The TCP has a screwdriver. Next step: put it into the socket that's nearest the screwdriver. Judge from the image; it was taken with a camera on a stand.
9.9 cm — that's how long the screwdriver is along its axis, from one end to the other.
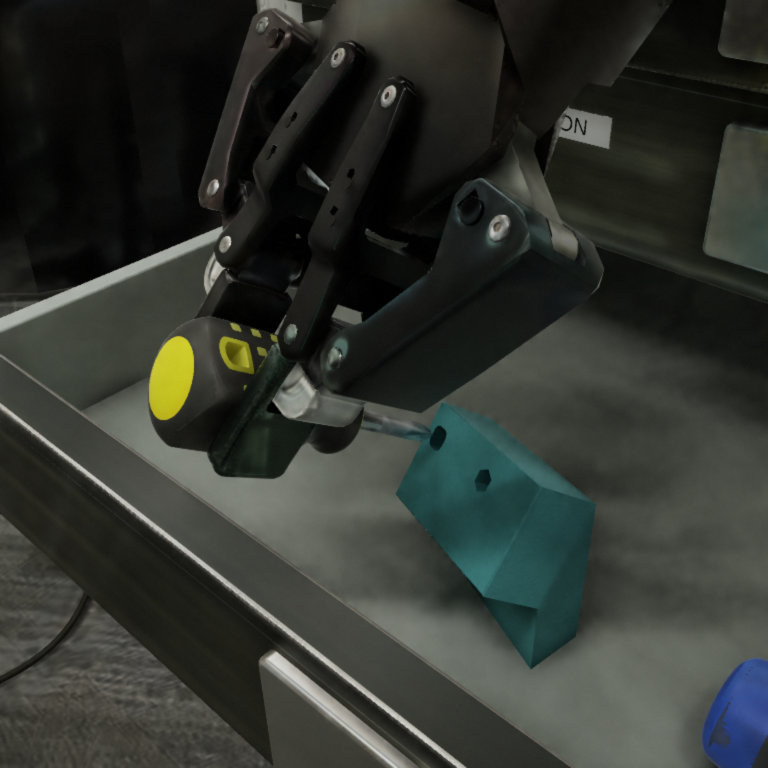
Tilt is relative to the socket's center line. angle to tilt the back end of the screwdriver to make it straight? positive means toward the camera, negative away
-11.1°

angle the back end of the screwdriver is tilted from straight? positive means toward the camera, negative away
+11.1°

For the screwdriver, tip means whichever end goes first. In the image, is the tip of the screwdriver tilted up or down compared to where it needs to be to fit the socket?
up

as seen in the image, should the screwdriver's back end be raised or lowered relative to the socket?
it should be raised.

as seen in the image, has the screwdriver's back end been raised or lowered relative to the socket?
it's been lowered.

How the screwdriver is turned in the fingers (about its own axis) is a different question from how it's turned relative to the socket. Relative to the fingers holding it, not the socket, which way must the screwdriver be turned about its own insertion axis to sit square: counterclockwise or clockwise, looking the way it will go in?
Counterclockwise

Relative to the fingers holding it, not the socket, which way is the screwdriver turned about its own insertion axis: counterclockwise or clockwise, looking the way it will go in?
Clockwise
